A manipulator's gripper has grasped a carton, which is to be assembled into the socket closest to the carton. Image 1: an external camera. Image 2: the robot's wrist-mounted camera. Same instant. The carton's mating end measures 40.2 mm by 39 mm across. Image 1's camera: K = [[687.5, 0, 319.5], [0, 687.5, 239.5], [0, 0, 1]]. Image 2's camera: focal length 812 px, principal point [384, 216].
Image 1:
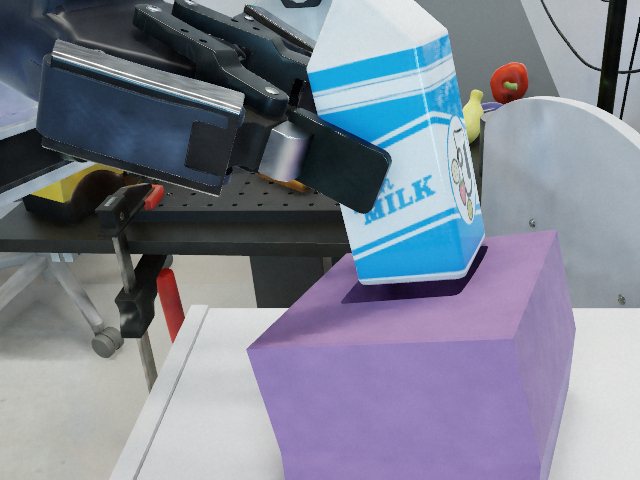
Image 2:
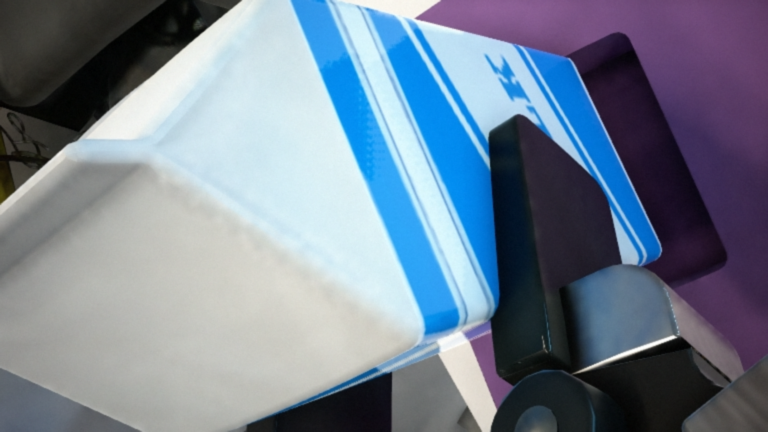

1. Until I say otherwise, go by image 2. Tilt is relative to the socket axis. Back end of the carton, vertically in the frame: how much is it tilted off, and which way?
2°, up

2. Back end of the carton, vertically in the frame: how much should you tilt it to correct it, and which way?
2°, down

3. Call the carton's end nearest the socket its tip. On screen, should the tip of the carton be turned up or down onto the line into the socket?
up

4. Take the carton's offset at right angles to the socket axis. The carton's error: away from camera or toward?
Away from the camera.

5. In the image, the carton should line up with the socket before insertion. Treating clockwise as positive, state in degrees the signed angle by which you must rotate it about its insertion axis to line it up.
+2°
